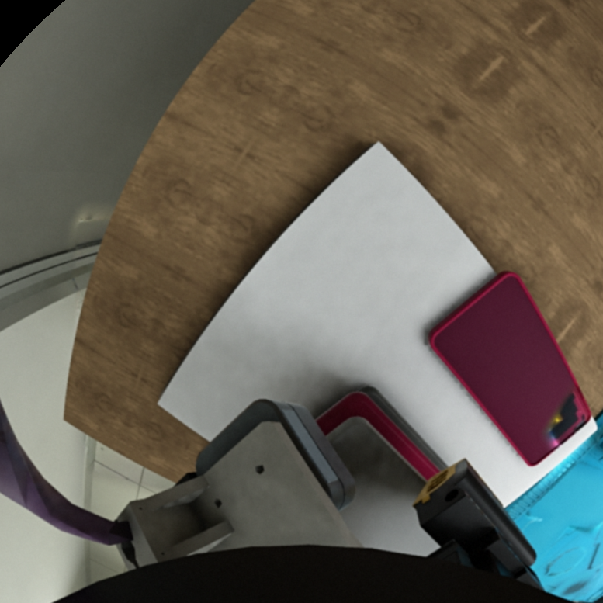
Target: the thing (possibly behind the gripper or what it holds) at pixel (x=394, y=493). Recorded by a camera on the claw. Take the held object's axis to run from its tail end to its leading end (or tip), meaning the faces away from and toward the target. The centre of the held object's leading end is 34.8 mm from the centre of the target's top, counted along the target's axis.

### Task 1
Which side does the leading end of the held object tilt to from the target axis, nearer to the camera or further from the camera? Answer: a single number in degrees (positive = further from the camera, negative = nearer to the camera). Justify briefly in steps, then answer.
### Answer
Leading end at [387, 517]
10 mm back along its center line: [391, 530]
If it were straight, that would be at [389, 530]
The difference has a component of 0.1 px nearer to the camera
At about 1.06 px/mm, that's 0.1 / 1.06 = 0.1 mm
Its tail end leans asin(0.1 / 10) = 1° that way, so its leading end points further from the camera
So: 1

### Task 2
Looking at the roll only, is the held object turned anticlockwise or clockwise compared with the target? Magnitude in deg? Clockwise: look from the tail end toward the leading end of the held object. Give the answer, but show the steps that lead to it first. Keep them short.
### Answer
Across its leading end, its midline runs from [344, 545] to [433, 485]
Matched to the target, that would run from [345, 546] to [432, 485]
So it's rolled about 1° clockwise
So: 1° clockwise

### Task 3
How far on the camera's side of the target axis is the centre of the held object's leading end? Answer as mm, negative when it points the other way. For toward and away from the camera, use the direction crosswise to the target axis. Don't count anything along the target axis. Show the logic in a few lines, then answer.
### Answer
Leading end at [387, 517], target at [394, 493]
Gap along the axis ≈ 34.8 mm
Pushed straight on, it lands at [379, 479]
Its miss has a component of 17.5 px nearer to the camera
Scale that way ≈ 1.04 px/mm
Offset = 17.5 / 1.04 = 16.8 mm
So: 16.8

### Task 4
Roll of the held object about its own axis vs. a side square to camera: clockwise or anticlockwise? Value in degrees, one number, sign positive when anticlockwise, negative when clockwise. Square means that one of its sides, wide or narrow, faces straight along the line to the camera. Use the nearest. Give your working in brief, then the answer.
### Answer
Across its leading end, its midline runs from [344, 545] to [433, 485]
Square to the camera, that would run from [332, 534] to [440, 499]
So it's rolled about 24° anticlockwise
So: 24

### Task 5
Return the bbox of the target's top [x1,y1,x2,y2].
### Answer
[278, 393, 482, 556]
